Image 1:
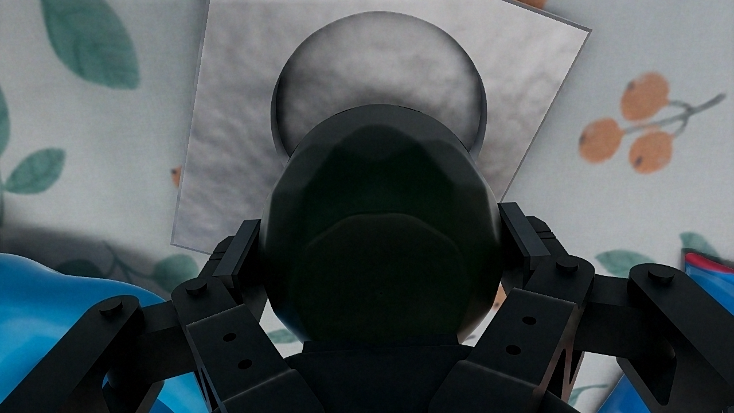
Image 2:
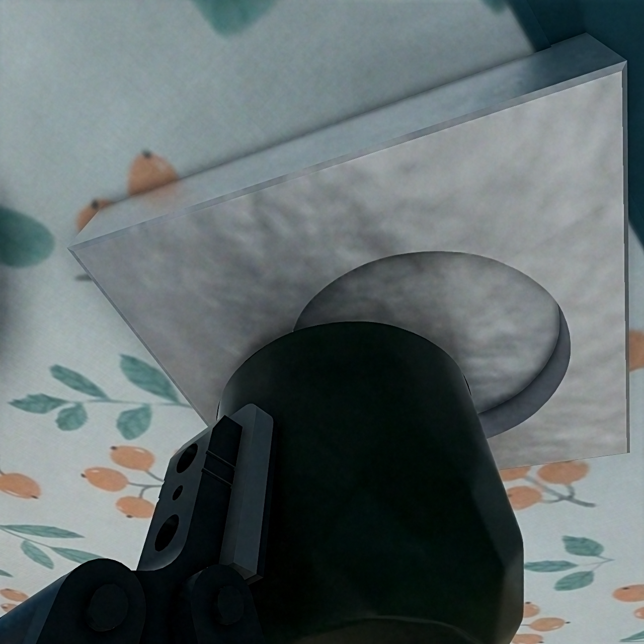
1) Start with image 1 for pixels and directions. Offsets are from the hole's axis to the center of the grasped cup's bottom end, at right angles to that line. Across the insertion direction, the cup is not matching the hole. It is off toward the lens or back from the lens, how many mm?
Back from the lens, 29.0 mm.

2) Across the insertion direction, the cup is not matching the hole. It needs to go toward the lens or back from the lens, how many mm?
Toward the lens, 29.0 mm.

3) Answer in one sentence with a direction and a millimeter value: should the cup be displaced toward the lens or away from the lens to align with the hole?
It should be displaced 29.0 mm toward the lens.

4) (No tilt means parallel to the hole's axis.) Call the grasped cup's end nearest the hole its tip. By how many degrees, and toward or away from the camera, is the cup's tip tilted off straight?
11 degrees, away from the camera.

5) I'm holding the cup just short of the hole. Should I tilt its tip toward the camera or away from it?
Toward the camera.

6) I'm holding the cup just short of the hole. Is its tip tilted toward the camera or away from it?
Away from the camera.
